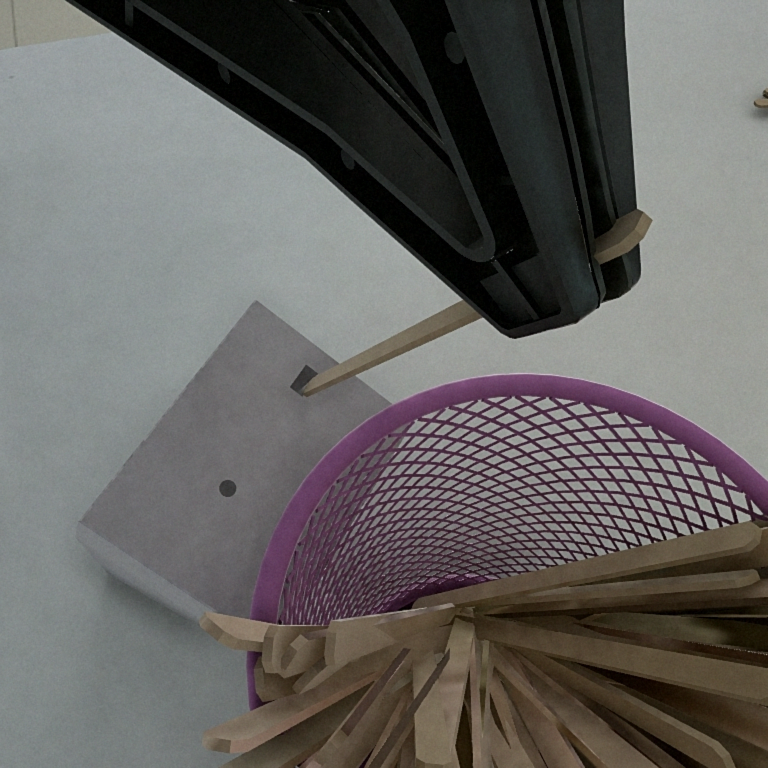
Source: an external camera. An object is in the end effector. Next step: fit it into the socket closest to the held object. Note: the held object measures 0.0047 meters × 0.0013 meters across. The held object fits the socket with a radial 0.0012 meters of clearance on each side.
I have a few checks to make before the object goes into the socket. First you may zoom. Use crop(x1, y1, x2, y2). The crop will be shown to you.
crop(260, 300, 390, 430)
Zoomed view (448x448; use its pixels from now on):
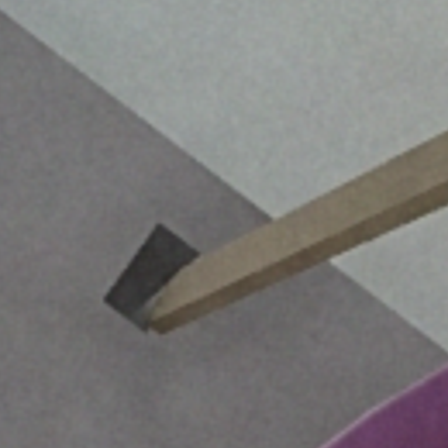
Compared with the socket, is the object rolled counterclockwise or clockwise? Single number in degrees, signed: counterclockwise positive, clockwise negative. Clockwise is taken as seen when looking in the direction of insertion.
2
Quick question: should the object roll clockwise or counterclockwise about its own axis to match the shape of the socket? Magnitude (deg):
2 deg clockwise
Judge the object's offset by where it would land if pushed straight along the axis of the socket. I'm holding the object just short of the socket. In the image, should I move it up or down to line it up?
up
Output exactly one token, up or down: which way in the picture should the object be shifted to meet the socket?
up
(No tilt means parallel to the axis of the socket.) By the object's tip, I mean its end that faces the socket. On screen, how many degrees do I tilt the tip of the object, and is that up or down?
6°, down
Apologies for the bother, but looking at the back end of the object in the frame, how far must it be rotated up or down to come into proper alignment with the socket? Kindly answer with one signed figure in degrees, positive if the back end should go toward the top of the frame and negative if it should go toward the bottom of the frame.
+6°
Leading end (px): (165,304)
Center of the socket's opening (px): (152,277)
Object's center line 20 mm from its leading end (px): (264,256)
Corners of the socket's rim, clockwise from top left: (158,221), (201,254), (146,333), (102,300)
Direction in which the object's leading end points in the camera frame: [-0.39, 0.15, 0.91]
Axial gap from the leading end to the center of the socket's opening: 2.5 mm
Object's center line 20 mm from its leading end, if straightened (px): (263,222)
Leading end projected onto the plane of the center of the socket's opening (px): (154,313)
